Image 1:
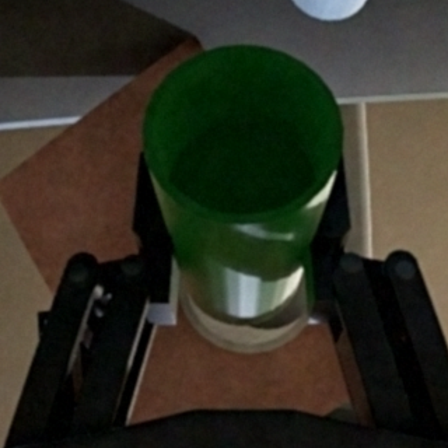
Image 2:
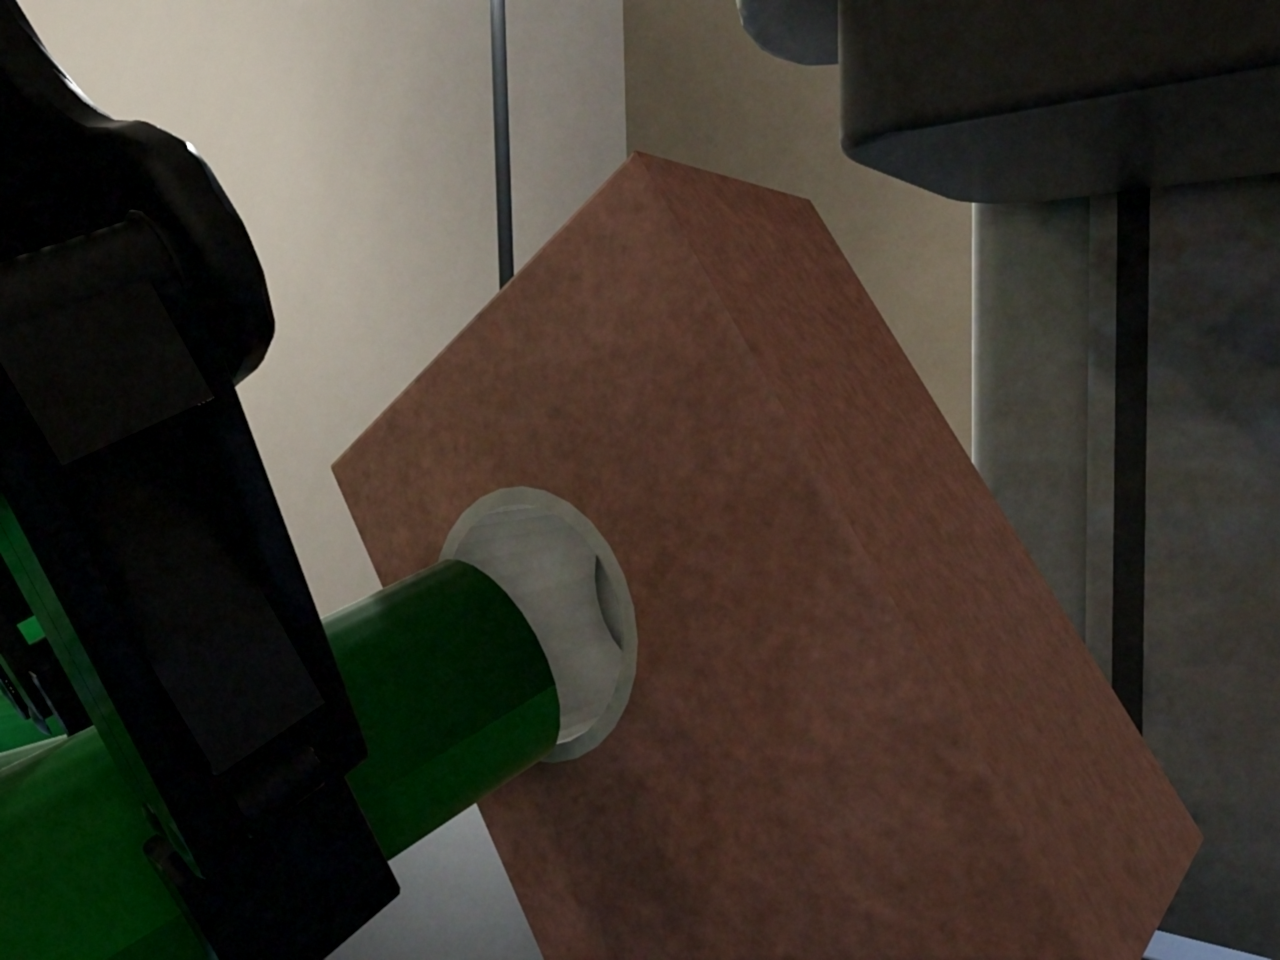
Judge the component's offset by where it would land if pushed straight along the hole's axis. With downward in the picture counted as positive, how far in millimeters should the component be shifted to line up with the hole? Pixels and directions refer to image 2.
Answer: -3.4 mm

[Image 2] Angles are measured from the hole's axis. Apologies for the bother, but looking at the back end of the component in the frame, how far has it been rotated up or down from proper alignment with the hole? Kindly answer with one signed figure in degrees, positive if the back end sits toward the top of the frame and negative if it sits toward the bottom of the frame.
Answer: -12°

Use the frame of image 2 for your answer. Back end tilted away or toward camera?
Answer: away
